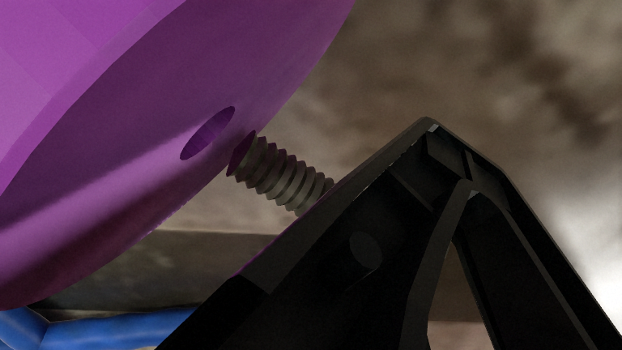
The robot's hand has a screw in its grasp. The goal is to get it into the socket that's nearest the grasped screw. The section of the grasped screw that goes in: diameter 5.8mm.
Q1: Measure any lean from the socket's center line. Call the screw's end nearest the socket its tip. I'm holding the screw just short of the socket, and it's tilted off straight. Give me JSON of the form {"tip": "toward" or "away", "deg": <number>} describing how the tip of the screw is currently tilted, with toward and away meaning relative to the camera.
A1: {"tip": "toward", "deg": 19}
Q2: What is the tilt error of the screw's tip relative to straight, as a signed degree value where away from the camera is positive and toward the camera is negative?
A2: -19°
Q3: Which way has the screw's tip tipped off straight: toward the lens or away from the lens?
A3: Toward the lens, by 19°.
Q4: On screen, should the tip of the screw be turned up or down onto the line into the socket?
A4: up
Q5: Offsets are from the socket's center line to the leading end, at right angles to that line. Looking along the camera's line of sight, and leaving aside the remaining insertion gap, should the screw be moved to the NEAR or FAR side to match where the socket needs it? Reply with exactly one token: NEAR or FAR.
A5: NEAR
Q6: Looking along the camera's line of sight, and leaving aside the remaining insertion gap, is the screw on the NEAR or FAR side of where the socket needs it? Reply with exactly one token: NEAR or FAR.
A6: FAR
